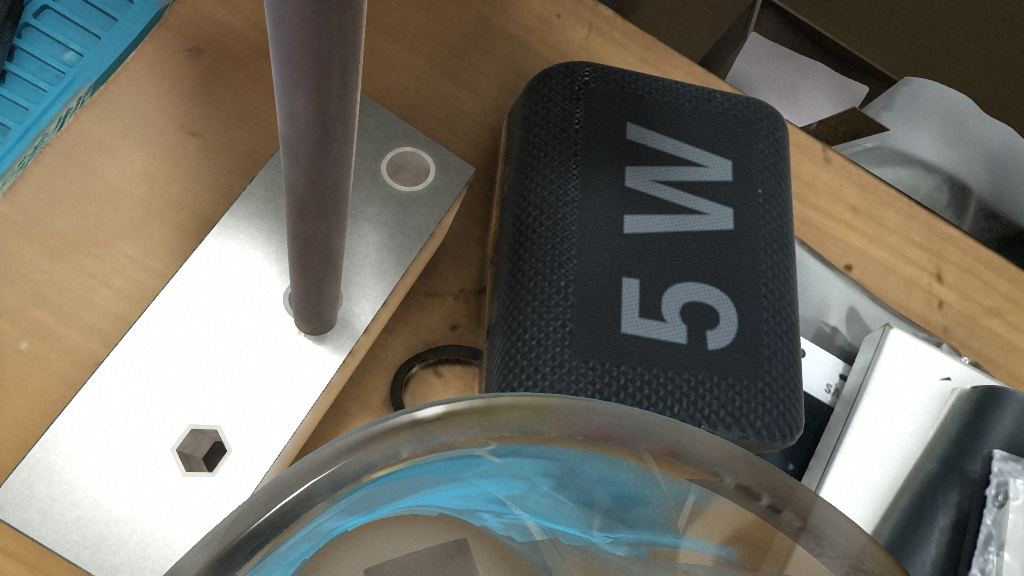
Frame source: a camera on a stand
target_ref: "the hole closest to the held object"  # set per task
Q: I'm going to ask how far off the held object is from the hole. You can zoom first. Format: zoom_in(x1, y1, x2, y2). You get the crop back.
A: zoom_in(220, 250, 360, 390)
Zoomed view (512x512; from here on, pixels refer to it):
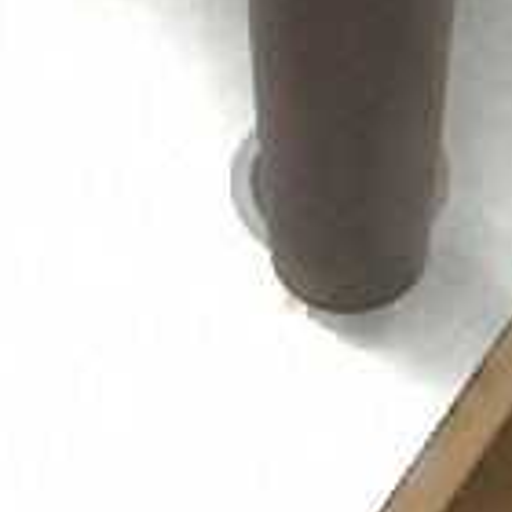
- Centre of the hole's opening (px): (340, 177)
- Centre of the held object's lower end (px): (350, 252)
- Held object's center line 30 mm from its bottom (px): (350, 53)
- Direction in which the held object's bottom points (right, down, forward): [-0.24, 0.31, 0.92]
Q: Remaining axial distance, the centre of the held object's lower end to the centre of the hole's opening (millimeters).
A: Unclear from nearly end-on: roughly 0 to 14 mm. A look from the side would settle it.
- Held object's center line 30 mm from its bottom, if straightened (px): (348, 91)
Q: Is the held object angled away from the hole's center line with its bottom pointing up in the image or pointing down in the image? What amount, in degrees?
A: Down, 3°
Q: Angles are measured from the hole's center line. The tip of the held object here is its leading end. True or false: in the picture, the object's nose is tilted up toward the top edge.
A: False
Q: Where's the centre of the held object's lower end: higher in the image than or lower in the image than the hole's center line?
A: Lower
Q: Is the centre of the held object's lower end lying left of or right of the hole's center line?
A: Right
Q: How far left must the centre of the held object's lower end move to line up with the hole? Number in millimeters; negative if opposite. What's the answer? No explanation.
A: 1
